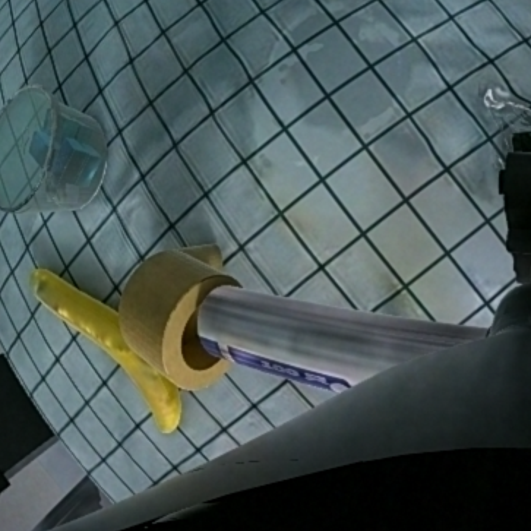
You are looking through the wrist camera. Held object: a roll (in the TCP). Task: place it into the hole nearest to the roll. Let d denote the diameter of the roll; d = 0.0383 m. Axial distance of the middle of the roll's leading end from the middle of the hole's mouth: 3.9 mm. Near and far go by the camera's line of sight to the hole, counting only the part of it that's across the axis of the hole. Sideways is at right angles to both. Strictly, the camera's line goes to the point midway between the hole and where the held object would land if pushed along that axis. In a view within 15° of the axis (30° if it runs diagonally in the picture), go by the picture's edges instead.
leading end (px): (220, 320)
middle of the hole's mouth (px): (209, 334)
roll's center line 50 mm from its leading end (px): (294, 339)
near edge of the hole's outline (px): (186, 321)
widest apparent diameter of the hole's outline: 78 px
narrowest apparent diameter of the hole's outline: 49 px
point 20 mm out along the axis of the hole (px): (235, 350)
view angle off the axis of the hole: 52 degrees
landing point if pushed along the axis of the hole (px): (215, 317)

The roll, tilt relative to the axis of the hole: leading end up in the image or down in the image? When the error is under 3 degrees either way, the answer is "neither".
down

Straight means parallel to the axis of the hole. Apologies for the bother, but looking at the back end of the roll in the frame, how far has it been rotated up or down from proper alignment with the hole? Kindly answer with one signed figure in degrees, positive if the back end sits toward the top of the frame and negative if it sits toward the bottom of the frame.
+10°

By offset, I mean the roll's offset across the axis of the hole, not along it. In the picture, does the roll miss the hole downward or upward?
It misses upward in the picture.

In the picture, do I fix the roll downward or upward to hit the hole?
Fix it downward in the picture.

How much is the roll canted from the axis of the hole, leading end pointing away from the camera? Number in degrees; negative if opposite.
7

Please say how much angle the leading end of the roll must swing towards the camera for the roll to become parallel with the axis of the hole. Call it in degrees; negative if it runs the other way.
7
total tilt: 12 degrees
